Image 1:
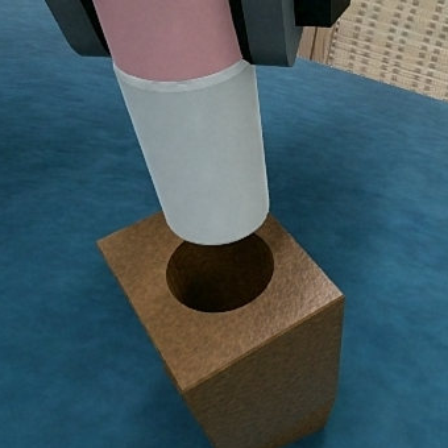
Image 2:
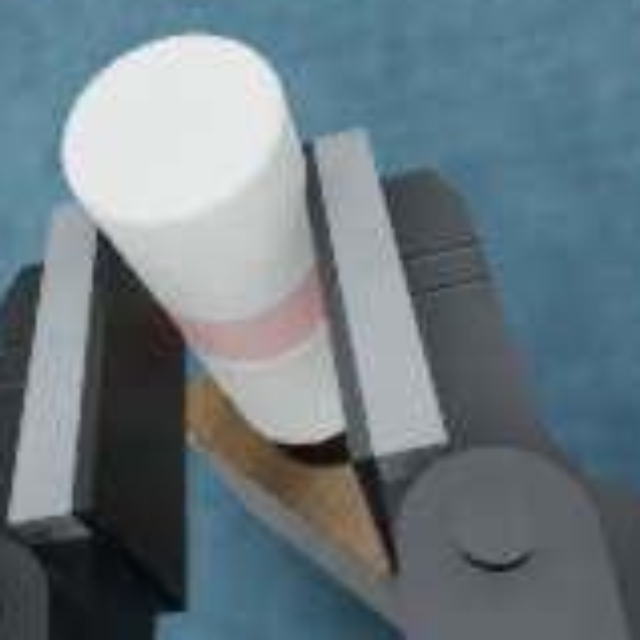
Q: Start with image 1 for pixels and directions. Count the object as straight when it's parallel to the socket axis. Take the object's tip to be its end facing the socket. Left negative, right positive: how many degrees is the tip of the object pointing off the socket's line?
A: -1.7°
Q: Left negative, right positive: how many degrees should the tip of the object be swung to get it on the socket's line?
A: 1.7°
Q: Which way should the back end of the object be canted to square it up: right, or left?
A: It should be canted left.
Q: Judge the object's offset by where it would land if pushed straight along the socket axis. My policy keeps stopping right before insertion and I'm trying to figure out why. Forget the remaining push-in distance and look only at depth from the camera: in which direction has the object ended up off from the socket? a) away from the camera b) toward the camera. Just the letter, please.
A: a
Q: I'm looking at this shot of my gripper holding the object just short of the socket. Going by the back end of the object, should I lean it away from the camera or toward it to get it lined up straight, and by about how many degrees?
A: Toward the camera, 4.3°
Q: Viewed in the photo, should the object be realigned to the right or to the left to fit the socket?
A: Left
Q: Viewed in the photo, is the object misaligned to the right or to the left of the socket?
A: Right
